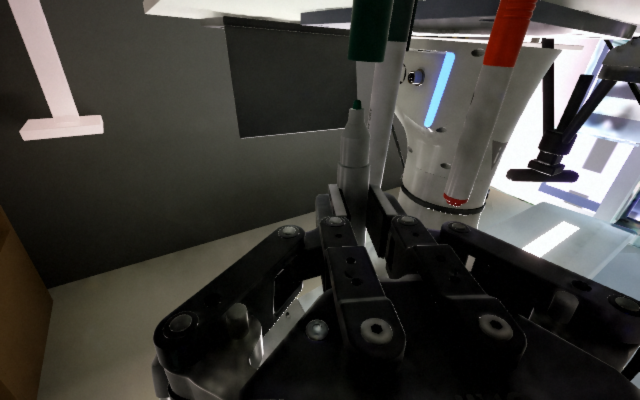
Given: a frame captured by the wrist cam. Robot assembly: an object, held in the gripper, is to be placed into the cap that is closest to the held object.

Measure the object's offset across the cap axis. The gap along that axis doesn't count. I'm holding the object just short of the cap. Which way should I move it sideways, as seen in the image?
Right.
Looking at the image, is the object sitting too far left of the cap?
Yes
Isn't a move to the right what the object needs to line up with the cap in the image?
Yes
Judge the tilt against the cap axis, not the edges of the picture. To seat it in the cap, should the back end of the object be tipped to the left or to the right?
left
